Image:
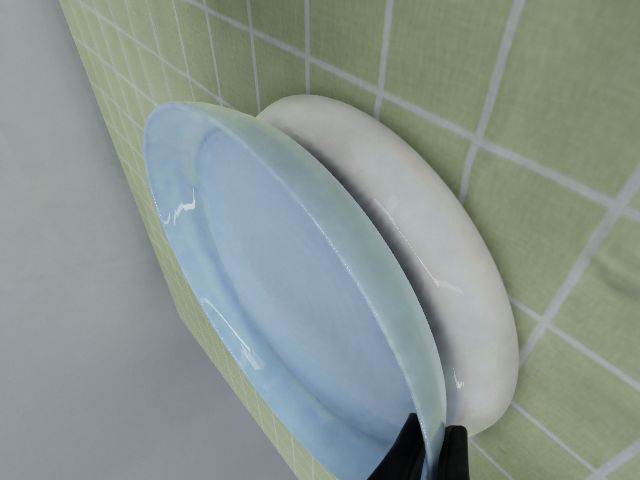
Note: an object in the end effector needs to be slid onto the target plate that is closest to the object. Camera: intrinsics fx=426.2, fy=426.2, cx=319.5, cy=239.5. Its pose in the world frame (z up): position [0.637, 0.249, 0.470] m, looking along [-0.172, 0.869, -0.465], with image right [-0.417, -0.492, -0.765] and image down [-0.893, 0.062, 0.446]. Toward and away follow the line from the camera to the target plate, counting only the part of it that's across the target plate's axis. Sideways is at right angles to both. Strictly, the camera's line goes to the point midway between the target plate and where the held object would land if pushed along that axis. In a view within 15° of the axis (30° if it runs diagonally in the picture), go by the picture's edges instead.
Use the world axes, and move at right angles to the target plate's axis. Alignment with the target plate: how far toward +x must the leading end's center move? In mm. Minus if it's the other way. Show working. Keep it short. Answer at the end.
Move toward the bottom of the picture ≈ 7.0 mm, along [-0.96, -0.29, 0.00]
Move away from the viewer ≈ 12.3 mm, along [-0.29, 0.96, 0.00]
x: 7.0 × -0.96 + 12.3 × -0.29 = -10.3 mm
So: -10.3
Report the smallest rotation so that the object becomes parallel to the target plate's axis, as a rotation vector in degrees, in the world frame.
[-1, 1, 0]
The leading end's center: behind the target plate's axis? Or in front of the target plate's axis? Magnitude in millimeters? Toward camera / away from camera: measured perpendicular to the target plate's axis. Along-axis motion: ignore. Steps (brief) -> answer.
Leading end at (294, 291), target plate at (313, 296)
Gap along the axis ≈ 12.0 mm
Pushed straight on, it lands at (314, 278)
Its miss has a component of 10.3 px toward the viewer
Scale that way ≈ 0.84 px/mm
Offset = 10.3 / 0.84 = 12.3 mm
So: 12.3 mm in front
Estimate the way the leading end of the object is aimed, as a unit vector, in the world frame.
[0.02, 0.01, -1.00]
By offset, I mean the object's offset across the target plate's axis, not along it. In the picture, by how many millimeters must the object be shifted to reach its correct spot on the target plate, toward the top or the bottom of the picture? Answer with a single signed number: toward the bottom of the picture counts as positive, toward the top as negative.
+7.0 mm
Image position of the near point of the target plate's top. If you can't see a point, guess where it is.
(399, 245)
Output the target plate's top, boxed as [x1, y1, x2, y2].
[224, 136, 452, 442]
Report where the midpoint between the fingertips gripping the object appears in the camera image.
(435, 437)
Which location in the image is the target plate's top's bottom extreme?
(406, 442)
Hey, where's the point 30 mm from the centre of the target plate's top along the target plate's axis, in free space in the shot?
(263, 330)
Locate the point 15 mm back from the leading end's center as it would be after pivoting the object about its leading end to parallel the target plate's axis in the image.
(267, 309)
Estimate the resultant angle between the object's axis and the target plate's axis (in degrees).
1
